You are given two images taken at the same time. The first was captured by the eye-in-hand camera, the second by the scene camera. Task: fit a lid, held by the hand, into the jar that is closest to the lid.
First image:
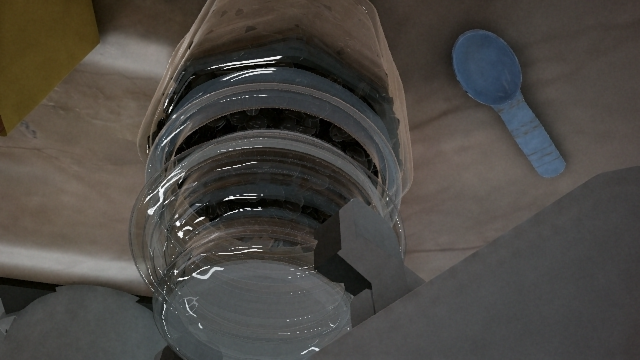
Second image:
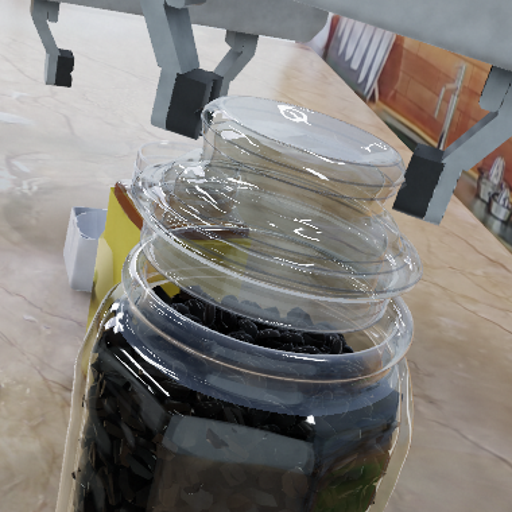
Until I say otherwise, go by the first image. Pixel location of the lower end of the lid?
x=273, y=223
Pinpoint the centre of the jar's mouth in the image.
x=274, y=207
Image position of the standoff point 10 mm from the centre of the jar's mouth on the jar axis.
x=273, y=225
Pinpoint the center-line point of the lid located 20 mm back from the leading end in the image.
x=268, y=261
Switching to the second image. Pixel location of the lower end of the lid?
x=262, y=272
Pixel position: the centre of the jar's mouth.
x=271, y=284
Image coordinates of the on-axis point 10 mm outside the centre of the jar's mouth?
x=278, y=256
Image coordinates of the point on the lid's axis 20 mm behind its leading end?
x=281, y=214
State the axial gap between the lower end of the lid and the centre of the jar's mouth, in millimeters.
4
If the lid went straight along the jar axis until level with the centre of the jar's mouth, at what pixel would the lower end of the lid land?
x=259, y=284
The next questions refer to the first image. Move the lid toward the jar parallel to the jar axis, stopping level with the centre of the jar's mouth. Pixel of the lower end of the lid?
x=274, y=215
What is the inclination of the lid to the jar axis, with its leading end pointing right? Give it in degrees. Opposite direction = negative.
1
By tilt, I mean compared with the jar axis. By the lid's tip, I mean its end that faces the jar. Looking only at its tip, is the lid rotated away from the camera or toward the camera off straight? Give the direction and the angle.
Away from the camera, 5°
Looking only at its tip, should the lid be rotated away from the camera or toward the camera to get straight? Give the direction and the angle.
Toward the camera, 5°
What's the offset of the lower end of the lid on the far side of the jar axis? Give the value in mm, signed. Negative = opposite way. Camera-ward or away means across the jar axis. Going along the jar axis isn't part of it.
4
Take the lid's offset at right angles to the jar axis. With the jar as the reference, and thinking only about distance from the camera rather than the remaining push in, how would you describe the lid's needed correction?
Closer to the camera
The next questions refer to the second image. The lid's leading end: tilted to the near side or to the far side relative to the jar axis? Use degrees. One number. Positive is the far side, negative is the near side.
-3
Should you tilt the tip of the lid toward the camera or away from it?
away
